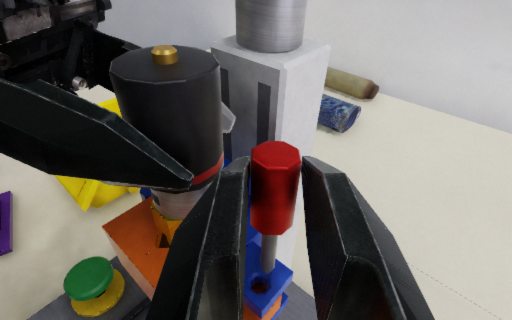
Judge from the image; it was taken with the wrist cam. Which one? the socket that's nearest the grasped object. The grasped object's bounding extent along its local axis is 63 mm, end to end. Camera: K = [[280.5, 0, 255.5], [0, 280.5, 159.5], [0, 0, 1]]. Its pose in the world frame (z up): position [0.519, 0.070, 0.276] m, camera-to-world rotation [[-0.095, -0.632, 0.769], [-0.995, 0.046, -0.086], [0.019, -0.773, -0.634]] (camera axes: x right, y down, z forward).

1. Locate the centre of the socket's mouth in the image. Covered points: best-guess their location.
(259, 283)
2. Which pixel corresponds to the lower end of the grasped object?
(266, 271)
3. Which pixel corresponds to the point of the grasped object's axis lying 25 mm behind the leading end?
(269, 234)
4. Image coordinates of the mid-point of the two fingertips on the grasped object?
(272, 166)
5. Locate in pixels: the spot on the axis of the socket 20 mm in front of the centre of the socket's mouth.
(260, 257)
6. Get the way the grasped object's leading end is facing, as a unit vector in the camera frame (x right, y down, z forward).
[-0.02, 0.80, 0.59]
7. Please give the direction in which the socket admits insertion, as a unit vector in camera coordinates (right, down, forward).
[-0.02, 0.77, 0.63]
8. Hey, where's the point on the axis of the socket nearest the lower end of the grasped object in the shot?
(259, 281)
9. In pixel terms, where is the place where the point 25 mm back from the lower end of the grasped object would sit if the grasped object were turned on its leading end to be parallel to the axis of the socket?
(269, 237)
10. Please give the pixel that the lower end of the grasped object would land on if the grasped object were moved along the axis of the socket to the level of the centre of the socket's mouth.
(266, 273)
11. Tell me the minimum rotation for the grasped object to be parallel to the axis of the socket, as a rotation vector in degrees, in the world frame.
[0, -3, 0]
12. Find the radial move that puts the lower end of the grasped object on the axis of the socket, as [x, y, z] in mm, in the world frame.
[-4.3, 3.6, 0.0]
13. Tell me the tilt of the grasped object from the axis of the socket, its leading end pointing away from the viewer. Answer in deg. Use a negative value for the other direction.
-3
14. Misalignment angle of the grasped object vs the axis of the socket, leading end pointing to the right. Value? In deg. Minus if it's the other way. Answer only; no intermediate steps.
0
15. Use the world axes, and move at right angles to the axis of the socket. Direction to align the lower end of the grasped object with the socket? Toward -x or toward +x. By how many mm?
4.3 mm -x
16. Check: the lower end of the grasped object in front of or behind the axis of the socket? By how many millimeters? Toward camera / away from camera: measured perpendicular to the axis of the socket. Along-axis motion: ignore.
4.9 mm behind
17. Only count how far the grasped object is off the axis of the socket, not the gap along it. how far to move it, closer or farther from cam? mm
closer, 4.9 mm
